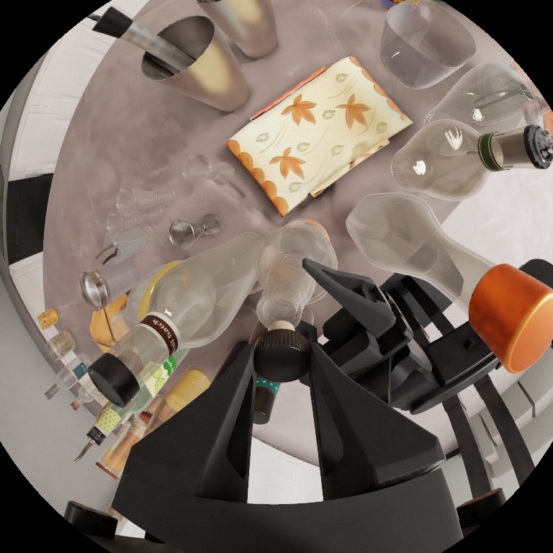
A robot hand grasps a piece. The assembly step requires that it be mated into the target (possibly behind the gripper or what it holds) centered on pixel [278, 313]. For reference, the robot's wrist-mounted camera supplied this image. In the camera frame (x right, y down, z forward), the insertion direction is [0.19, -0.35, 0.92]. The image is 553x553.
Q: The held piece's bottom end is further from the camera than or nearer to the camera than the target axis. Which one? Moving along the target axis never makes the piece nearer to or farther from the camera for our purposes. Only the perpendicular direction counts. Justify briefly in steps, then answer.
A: Leading end at (281, 330), target at (278, 313)
Gap along the axis ≈ 19.2 mm
Pushed straight in, it lands at (286, 313)
Its miss has a component of 2.7 px nearer to the camera
Scale that way ≈ 1.32 px/mm
Offset = 2.7 / 1.32 = 2.0 mm
Final answer: nearer
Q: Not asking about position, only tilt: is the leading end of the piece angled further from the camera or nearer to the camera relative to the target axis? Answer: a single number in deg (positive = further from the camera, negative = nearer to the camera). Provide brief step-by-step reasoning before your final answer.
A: Leading end at (281, 330)
20 mm back along its center line: (281, 355)
If it were straight, that would be at (274, 352)
The difference has a component of 1.2 px further from the camera
At about 1.48 px/mm, that's 1.2 / 1.48 = 0.8 mm
Its back end leans asin(0.8 / 20) = 2° that way, so its leading end points nearer to the camera
Final answer: -2
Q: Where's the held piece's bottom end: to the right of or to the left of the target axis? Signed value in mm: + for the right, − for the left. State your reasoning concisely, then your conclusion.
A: Leading end at (281, 330), target at (278, 313)
Gap along the axis ≈ 19.2 mm
Pushed straight in, it lands at (286, 313)
Its miss has a component of 7.5 px to the right
Scale that way ≈ 1.55 px/mm
Offset = 7.5 / 1.55 = 4.8 mm
Final answer: 4.8
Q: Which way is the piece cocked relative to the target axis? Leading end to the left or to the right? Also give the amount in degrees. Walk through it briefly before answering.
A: Leading end at (281, 330)
20 mm back along its center line: (281, 355)
If it were straight, that would be at (274, 352)
The difference has a component of 8.4 px to the right
At about 2.02 px/mm, that's 8.4 / 2.02 = 4.2 mm
Its back end leans asin(4.2 / 20) = 12° that way, so its leading end points to the left
Final answer: left, 12°
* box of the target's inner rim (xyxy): [261, 297, 295, 328]
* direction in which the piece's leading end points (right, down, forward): [0.00, -0.44, 0.90]
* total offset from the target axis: 5.2 mm
